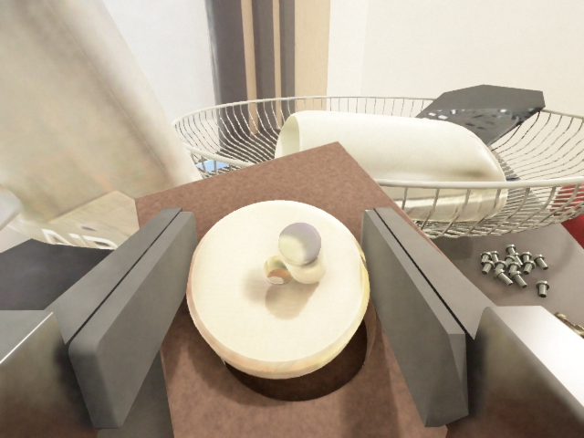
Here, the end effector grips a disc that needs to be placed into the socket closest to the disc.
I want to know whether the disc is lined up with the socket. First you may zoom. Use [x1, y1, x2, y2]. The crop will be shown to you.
[60, 98, 400, 438]
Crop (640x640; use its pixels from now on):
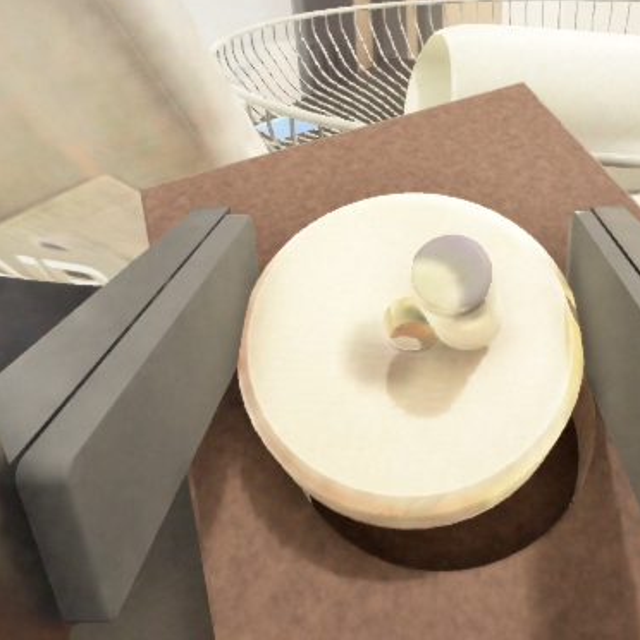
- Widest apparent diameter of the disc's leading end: 307 px
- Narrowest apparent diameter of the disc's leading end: 292 px
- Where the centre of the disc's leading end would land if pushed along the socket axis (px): x=414, y=380
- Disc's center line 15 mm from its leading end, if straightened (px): x=408, y=298
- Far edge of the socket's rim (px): x=434, y=276
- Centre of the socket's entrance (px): x=440, y=399

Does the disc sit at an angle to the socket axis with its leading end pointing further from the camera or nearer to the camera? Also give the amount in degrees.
7 deg further

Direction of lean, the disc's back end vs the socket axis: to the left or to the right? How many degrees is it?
1 deg right

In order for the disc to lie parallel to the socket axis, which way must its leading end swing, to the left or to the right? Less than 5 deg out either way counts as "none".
none
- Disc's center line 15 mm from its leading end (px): x=411, y=311
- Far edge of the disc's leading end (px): x=410, y=236
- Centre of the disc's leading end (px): x=413, y=362
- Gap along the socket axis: 5.2 mm

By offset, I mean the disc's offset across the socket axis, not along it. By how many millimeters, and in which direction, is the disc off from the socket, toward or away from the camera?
3.0 mm away from the camera
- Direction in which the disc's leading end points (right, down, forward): [-0.02, 0.57, 0.82]
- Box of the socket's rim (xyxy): [286, 276, 594, 571]
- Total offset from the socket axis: 4.7 mm
